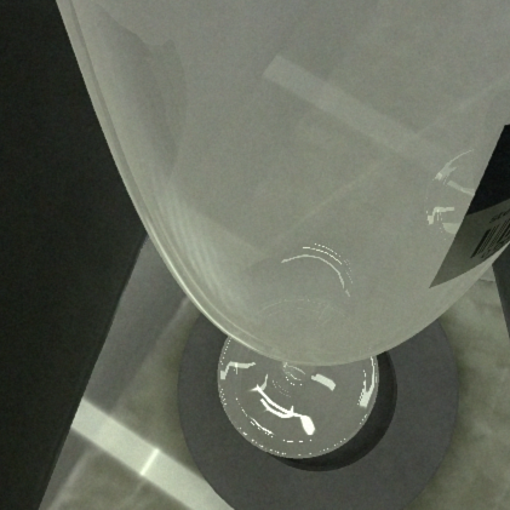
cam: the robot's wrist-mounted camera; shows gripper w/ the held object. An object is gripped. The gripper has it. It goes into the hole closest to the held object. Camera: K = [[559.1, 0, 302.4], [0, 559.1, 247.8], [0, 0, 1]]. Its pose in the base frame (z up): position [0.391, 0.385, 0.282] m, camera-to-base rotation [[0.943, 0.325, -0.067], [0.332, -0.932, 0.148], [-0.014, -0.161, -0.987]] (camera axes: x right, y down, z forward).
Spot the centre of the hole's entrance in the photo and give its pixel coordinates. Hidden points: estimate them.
(317, 387)

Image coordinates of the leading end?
(298, 373)

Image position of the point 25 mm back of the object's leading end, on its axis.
(300, 360)

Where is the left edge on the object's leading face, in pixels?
(218, 372)

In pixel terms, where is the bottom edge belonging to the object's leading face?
(298, 458)

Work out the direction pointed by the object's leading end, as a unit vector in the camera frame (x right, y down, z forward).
[-0.03, 0.39, 0.92]

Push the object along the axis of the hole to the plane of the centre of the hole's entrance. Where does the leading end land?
(298, 371)

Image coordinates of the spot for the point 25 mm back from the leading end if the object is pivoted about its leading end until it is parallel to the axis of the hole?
(296, 377)

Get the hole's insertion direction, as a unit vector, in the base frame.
[0.00, 0.00, -1.00]

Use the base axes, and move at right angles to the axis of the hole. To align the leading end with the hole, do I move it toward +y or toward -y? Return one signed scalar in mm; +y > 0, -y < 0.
-3.6

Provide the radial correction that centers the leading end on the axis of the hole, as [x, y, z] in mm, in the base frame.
[9.8, -3.6, 0.0]

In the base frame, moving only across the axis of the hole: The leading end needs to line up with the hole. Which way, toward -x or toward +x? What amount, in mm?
9.8 mm +x

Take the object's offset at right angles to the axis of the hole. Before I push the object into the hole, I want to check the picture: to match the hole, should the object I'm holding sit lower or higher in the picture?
lower

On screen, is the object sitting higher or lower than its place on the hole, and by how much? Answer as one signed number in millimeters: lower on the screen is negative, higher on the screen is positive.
+6.6 mm

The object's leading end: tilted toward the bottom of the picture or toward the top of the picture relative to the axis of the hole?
down

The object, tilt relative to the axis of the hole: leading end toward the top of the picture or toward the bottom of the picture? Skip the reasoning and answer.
down

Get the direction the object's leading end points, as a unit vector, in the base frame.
[0.03, -0.24, -0.97]

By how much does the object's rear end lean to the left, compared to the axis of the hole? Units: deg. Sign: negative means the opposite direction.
-3
